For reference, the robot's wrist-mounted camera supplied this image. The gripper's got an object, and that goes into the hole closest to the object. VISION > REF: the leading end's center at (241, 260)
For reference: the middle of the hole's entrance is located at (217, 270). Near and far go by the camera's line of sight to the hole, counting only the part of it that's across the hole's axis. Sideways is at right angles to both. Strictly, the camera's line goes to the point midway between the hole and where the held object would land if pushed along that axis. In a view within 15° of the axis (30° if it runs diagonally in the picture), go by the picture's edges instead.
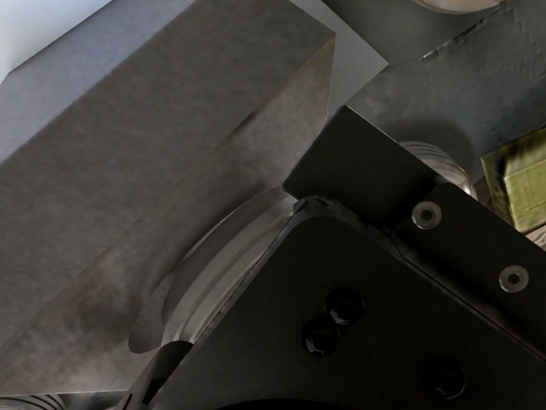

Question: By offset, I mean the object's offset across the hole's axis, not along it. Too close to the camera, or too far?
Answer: Too close.

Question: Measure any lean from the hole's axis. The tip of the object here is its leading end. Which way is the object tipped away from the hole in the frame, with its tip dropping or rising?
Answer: rising

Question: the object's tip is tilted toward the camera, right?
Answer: no

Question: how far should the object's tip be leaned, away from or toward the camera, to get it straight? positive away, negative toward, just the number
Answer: -7.6°
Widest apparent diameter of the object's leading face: 197 px
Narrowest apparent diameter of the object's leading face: 70 px
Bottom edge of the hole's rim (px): (137, 353)
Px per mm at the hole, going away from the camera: 0.6
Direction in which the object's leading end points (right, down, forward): [-0.67, -0.60, 0.45]
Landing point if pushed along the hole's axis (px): (228, 248)
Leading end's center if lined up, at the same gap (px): (229, 283)
